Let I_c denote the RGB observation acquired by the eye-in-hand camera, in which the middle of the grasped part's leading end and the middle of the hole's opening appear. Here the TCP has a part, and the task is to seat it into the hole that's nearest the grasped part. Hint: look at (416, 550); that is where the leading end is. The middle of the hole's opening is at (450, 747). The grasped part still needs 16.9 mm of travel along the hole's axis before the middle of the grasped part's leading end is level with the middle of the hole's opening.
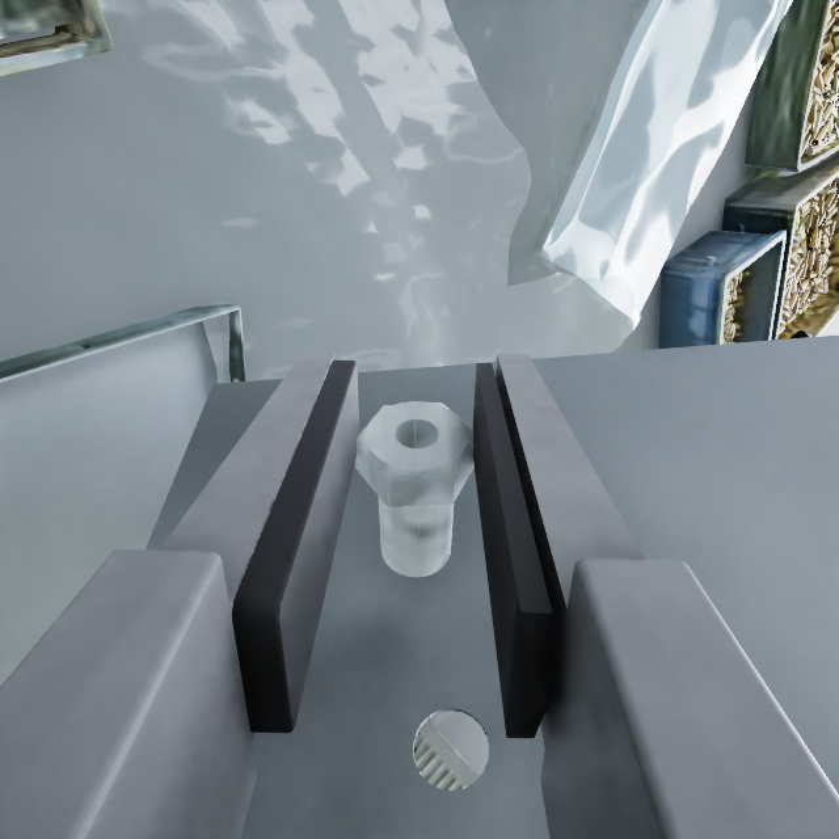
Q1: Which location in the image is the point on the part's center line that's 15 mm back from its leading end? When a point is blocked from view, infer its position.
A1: (416, 485)

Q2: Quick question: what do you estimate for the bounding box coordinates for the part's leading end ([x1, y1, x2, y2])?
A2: [381, 523, 450, 580]

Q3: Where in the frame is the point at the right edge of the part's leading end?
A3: (449, 545)

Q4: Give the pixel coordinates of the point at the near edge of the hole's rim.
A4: (459, 790)

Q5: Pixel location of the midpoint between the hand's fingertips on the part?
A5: (415, 402)

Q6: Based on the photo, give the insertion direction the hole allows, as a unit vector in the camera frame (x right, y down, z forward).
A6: [0.11, 0.73, 0.68]

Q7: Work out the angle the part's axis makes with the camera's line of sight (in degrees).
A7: 37°

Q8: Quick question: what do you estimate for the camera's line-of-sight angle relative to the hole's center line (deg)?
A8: 19°

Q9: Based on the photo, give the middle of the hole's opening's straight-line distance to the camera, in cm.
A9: 10.3 cm

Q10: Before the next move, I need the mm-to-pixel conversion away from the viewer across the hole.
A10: 7.2

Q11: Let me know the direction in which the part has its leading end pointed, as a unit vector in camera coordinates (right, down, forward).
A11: [-0.01, 0.76, 0.65]

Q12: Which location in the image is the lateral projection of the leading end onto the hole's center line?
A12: (440, 700)

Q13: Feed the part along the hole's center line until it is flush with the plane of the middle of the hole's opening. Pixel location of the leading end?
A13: (427, 605)

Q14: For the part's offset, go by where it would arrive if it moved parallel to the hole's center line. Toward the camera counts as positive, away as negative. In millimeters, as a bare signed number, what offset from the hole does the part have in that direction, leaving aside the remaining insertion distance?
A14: -23.7

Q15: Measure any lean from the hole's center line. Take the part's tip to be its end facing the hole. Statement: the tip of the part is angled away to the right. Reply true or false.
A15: false

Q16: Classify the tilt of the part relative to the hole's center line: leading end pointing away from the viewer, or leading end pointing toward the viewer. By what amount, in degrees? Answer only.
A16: toward, 1°
